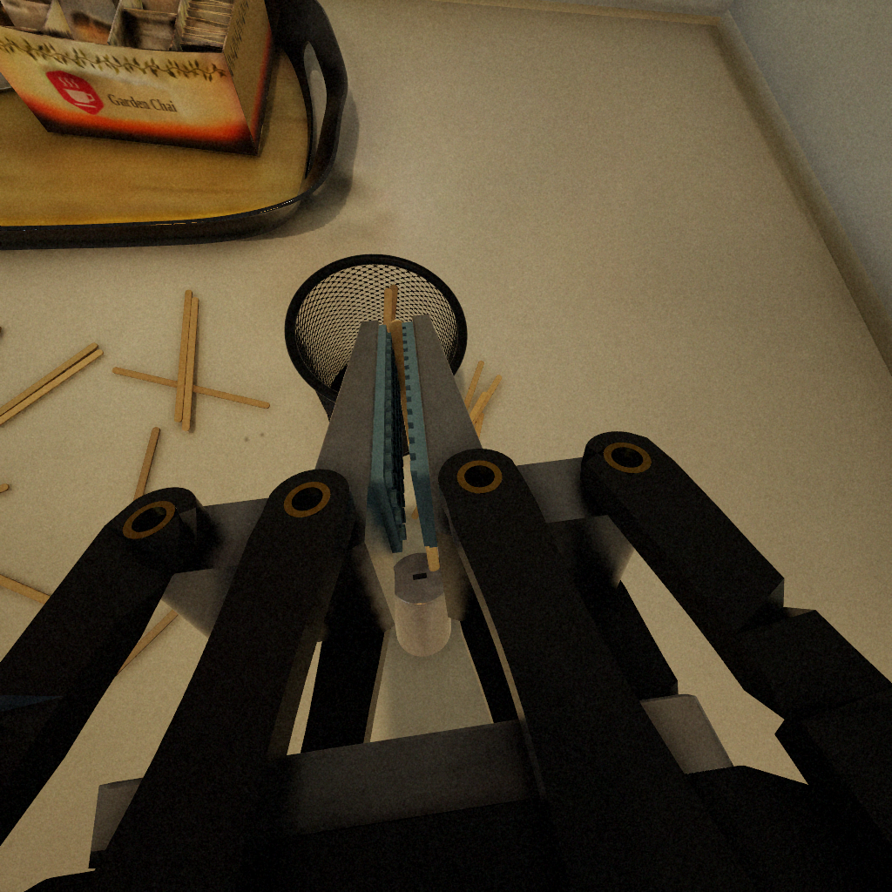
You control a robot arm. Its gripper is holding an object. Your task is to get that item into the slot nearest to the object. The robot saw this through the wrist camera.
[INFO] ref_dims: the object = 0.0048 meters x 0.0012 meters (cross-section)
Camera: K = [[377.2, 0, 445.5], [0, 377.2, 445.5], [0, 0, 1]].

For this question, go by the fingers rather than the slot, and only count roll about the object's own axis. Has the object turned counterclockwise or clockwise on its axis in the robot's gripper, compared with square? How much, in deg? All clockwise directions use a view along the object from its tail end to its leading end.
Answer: Unclear from this view: somewhere between 5° clockwise and 23° counterclockwise. A closer look or another angle would help.
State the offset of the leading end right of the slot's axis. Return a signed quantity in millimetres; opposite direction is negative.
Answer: +7.0
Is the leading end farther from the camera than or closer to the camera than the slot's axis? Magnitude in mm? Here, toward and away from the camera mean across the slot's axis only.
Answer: 7.0 mm closer
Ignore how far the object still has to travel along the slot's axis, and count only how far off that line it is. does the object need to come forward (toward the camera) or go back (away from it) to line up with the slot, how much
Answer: back, 7.0 mm
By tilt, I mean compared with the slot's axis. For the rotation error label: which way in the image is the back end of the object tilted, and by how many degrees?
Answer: Left, 4°
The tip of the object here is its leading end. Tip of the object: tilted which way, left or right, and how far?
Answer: 4° to the right
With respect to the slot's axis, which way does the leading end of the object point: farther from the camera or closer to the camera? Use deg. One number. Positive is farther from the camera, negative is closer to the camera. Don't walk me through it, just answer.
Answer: +1
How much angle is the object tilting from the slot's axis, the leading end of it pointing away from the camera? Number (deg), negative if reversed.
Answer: +1
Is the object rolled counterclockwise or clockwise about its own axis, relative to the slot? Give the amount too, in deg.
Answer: Hard to tell from this view: somewhere between 7° clockwise and 21° counterclockwise. I'd look again from closer, or from another side.
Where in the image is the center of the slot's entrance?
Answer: [419, 576]
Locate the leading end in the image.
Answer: [434, 570]
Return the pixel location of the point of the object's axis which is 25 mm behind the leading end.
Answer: [428, 531]
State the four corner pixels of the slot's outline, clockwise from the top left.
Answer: [412, 574], [426, 572], [427, 577], [413, 580]
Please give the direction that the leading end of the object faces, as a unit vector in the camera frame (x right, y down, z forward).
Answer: [0.08, 0.82, 0.56]
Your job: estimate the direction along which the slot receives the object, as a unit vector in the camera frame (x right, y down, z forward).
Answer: [0.01, 0.84, 0.55]
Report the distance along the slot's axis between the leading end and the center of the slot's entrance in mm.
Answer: 12.5 mm
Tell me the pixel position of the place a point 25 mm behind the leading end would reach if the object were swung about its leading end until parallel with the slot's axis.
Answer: [433, 529]
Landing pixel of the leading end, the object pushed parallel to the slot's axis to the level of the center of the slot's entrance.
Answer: [435, 587]
